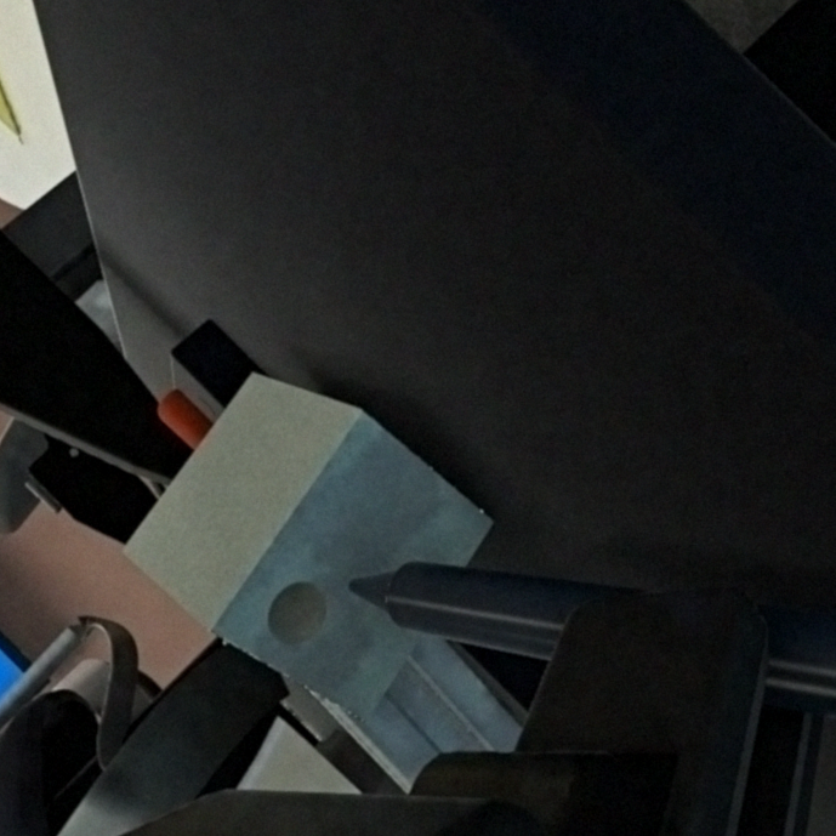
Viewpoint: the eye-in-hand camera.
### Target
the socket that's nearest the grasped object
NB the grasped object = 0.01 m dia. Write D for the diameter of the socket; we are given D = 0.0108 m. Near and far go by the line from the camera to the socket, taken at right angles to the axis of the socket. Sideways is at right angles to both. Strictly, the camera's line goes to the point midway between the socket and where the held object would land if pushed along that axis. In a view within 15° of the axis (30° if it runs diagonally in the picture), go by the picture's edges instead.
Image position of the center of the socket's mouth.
[297, 613]
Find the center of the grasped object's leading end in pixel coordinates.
[352, 585]
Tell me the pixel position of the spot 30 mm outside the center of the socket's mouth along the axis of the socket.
[392, 682]
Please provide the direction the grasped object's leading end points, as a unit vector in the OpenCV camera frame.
[-0.69, 0.04, 0.73]
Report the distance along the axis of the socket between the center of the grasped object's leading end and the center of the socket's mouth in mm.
14.7 mm
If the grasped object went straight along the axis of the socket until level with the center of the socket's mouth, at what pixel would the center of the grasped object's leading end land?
[308, 558]
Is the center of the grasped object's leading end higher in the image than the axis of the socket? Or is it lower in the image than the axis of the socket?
higher
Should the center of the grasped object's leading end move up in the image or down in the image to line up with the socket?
down
